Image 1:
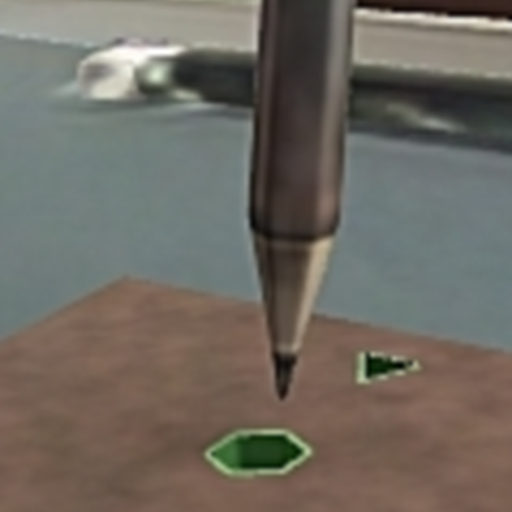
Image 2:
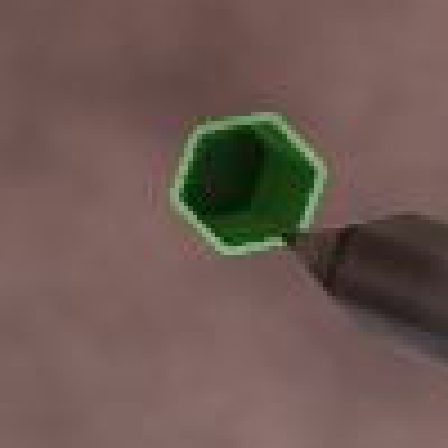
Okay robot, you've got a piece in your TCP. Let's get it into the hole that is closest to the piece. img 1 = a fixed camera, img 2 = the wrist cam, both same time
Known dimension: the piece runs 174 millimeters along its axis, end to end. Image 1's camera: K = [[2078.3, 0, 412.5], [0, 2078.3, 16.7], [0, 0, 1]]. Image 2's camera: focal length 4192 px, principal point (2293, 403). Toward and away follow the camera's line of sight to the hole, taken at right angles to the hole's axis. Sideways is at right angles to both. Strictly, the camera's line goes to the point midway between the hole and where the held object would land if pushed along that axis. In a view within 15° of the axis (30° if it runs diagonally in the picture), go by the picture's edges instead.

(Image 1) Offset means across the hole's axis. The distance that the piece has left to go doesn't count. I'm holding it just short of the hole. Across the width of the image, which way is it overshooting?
To the right.
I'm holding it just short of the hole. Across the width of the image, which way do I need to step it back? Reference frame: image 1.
To the left.
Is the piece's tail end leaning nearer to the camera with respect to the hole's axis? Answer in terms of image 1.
no
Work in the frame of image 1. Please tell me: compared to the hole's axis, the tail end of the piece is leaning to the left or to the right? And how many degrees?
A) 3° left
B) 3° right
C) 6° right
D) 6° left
C
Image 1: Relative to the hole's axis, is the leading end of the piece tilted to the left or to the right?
left
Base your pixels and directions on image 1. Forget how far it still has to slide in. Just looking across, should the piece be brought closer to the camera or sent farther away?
farther away
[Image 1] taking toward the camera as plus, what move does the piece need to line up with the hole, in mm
-1.3 mm
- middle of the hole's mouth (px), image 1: (258, 452)
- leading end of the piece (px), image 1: (282, 397)
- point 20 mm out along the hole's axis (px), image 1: (246, 219)
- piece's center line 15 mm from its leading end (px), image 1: (294, 216)
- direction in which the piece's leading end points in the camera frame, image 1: [-0.07, 0.99, 0.14]
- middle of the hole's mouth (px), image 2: (249, 184)
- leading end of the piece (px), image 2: (284, 236)
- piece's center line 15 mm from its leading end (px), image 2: (393, 275)
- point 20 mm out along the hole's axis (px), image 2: (341, 229)
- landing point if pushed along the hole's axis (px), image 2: (261, 225)
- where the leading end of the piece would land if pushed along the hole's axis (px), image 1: (284, 457)
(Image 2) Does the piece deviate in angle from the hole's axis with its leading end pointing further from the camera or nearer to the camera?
nearer
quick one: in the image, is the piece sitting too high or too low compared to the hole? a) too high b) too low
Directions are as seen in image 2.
b
